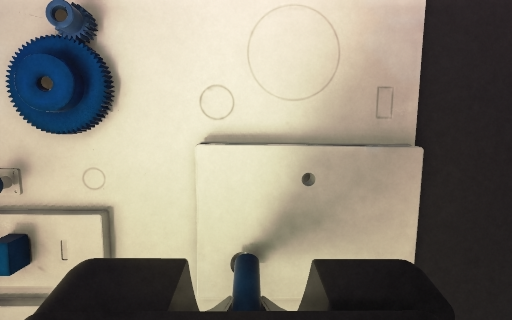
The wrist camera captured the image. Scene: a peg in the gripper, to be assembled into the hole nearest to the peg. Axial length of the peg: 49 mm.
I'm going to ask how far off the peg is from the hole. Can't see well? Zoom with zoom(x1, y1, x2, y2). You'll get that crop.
zoom(190, 200, 310, 320)
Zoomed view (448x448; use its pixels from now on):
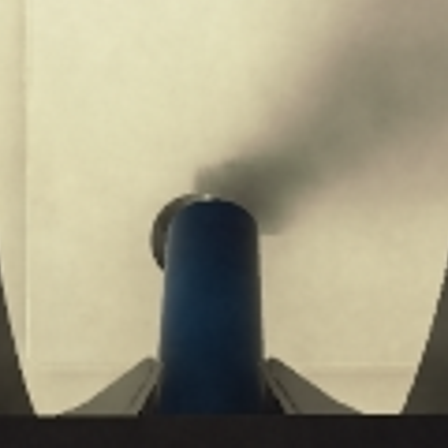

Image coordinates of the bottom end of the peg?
(213,233)

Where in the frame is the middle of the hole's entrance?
(193,239)

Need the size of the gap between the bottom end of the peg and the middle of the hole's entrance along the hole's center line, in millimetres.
5.3 mm

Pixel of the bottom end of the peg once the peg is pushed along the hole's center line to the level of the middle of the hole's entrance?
(213,219)

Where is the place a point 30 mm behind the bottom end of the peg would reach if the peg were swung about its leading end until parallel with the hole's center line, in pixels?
(213,334)

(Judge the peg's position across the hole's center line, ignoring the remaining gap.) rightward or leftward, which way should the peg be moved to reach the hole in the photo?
leftward

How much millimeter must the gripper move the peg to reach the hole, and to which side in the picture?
3.5 mm to the left

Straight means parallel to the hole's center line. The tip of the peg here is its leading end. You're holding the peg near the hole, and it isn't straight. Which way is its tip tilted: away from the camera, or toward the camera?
toward

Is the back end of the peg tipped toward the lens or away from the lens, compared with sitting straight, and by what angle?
Away from the lens, 13.6°

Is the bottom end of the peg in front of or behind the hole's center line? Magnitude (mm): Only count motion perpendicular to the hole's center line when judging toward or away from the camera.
In front, 3.8 mm
